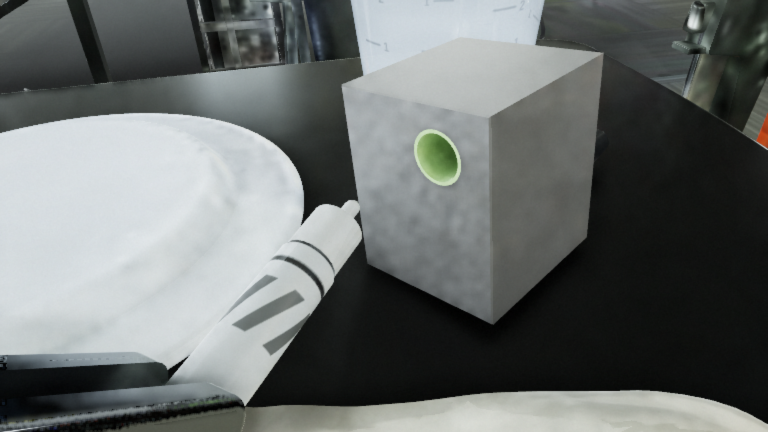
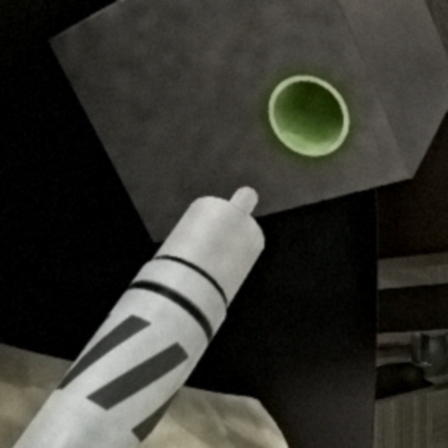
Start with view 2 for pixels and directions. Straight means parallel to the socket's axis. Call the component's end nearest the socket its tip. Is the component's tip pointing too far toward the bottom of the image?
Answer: No
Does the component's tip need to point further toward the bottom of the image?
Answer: Yes
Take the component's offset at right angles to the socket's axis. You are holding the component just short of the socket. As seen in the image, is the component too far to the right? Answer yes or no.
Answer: Yes
